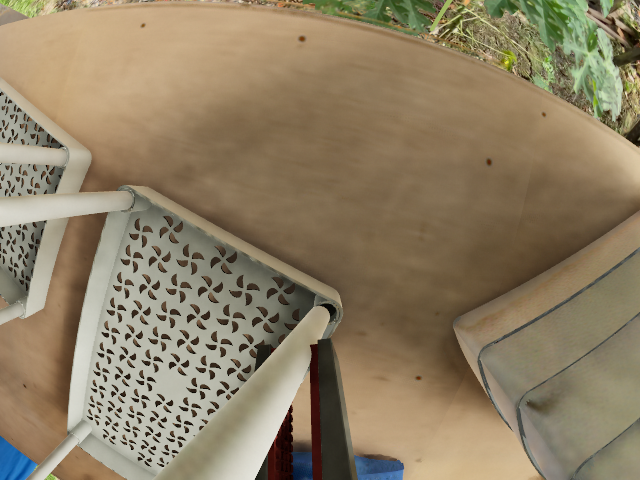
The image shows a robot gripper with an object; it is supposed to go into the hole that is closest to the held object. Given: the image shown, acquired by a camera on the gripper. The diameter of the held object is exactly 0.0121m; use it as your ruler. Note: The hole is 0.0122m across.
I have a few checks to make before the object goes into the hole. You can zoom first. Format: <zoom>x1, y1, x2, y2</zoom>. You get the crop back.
<zoom>270, 270, 370, 370</zoom>
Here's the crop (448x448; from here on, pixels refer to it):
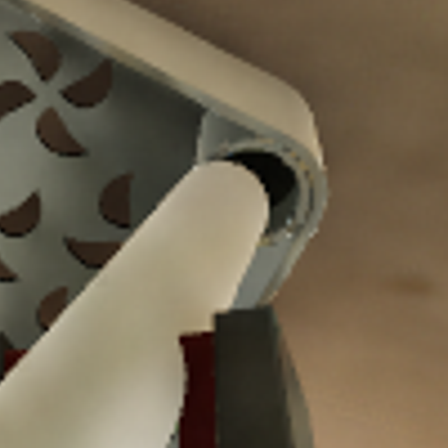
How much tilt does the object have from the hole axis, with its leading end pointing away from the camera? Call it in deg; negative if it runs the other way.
11
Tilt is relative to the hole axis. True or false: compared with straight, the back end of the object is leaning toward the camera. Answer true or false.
true
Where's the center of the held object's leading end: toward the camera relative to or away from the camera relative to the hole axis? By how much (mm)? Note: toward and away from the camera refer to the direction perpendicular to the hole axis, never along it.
Toward, 1.7 mm
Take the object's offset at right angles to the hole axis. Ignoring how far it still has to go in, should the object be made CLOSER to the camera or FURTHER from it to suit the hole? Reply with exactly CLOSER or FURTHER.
FURTHER
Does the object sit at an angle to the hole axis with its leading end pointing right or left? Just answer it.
Right
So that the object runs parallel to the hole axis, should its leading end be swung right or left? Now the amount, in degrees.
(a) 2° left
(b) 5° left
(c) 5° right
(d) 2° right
b
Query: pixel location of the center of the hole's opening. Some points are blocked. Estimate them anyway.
(252, 194)
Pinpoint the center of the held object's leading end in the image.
(221, 207)
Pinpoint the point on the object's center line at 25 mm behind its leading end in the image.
(195, 247)
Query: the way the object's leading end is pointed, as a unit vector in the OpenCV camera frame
[0.11, 0.05, 0.99]
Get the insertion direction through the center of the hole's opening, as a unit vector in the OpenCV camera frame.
[0.03, -0.15, 0.99]
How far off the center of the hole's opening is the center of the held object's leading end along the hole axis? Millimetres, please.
9.6 mm
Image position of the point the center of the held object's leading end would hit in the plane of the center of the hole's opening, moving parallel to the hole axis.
(223, 181)
